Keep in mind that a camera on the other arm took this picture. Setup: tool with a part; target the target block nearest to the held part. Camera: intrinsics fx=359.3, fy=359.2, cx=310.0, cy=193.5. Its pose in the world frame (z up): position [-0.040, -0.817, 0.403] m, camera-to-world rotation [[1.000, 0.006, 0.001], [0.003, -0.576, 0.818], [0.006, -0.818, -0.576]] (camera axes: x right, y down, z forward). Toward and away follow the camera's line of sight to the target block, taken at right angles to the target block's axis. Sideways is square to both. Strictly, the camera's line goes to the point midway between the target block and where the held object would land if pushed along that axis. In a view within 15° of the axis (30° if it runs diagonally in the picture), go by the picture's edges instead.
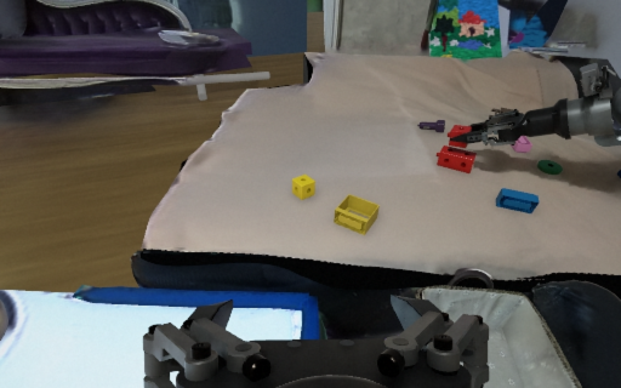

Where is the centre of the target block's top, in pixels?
(458, 151)
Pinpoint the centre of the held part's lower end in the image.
(459, 144)
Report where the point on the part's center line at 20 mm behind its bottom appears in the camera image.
(460, 135)
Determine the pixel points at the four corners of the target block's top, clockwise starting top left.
(444, 144), (476, 152), (473, 159), (440, 151)
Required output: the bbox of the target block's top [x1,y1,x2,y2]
[440, 144, 476, 159]
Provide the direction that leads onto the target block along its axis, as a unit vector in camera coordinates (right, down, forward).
[-0.01, 0.82, 0.58]
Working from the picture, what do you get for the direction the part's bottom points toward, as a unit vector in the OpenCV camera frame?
[0.08, 0.84, 0.53]
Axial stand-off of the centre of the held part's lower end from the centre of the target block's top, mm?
Can't tell exactly at this size: roughly 0 to 65 mm. A closer look would help.
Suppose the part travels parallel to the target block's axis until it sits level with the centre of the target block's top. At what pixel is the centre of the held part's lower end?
(456, 151)
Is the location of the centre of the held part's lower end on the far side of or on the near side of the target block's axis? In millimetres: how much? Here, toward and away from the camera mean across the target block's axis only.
Can't tell exactly from this view: somewhere between 6 mm to the near side and 18 mm to the far side. A closer look or another angle would help.
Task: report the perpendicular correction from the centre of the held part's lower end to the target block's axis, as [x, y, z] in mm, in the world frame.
[2.6, -1.5, 0.0]
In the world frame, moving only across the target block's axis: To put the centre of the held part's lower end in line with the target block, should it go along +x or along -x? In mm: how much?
Can't tell exactly from this view: somewhere between 1 mm +x and 12 mm +x. A closer look or another angle would help.
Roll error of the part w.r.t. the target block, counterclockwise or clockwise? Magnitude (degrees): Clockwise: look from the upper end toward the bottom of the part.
Hard to tell from this view: somewhere between 18 degrees clockwise and 14 degrees counterclockwise. I'd look again from closer, or from another side.
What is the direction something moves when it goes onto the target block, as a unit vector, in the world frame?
[0.00, 0.00, -1.00]
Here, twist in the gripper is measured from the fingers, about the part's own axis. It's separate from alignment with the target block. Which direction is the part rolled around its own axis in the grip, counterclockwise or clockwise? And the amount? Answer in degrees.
Unclear from this view: probably between 25 degrees clockwise and 8 degrees counterclockwise. A closer look or another angle would help.
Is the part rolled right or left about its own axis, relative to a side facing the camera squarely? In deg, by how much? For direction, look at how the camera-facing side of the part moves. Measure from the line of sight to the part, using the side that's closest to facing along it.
Can't tell exactly from this view: probably between 18 degrees left and 15 degrees right. I'd look again from closer, or from another side.
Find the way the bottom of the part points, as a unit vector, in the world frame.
[0.09, -0.05, -0.99]
